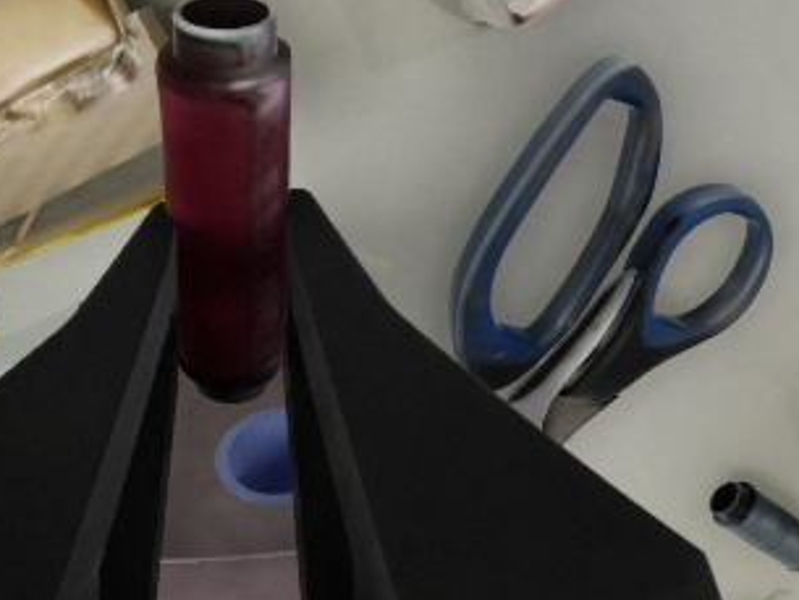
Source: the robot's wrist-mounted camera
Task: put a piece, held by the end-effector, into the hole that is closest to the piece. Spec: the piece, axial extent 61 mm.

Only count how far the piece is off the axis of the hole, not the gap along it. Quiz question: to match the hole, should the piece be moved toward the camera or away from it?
Away from it
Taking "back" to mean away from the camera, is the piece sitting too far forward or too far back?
too far forward
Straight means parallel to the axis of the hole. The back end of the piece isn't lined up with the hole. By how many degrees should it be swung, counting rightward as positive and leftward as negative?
-9.1°
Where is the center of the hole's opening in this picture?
[278, 453]
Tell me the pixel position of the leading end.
[232, 376]
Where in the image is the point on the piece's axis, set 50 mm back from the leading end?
[226, 91]
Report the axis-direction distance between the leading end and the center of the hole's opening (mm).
24 mm
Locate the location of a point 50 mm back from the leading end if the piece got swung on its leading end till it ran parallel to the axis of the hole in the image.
[160, 99]
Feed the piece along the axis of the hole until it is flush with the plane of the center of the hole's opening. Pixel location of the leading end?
[257, 464]
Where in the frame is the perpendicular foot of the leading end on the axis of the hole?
[256, 365]
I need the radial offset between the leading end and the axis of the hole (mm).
4 mm
